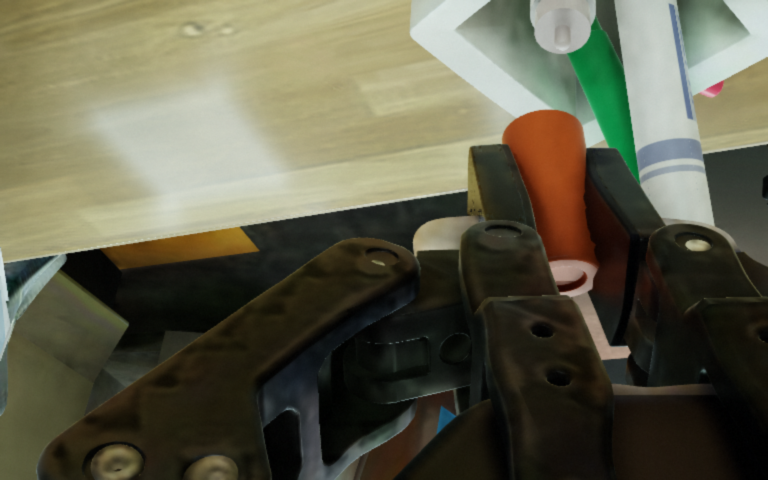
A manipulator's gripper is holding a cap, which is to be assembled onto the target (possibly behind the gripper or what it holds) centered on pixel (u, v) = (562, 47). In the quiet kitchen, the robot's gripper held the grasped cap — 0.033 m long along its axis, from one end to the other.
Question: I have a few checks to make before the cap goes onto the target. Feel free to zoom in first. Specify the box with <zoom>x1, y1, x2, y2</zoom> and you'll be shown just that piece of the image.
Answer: <zoom>410, 0, 710, 300</zoom>
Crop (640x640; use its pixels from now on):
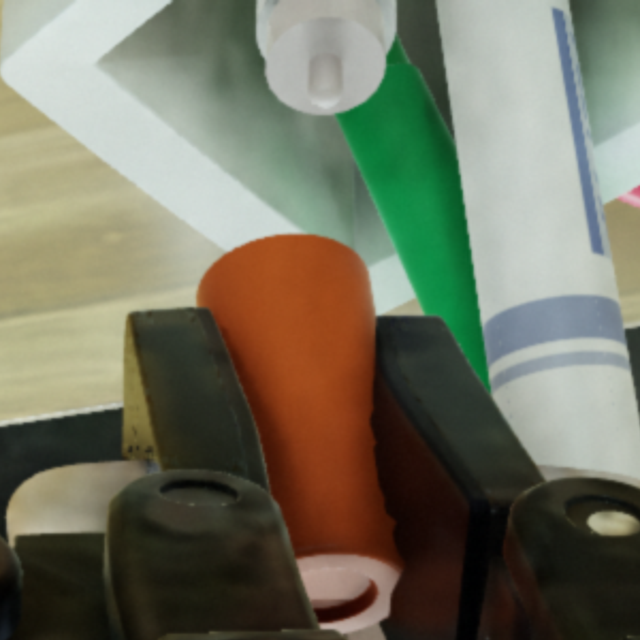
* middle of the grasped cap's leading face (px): (282, 289)
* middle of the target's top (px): (325, 101)
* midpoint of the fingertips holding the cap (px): (282, 409)
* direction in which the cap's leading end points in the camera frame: [0.00, -0.84, 0.55]
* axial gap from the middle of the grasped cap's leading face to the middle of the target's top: 25.6 mm
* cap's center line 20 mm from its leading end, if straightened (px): (287, 468)
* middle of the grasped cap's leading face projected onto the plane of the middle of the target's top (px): (276, 90)
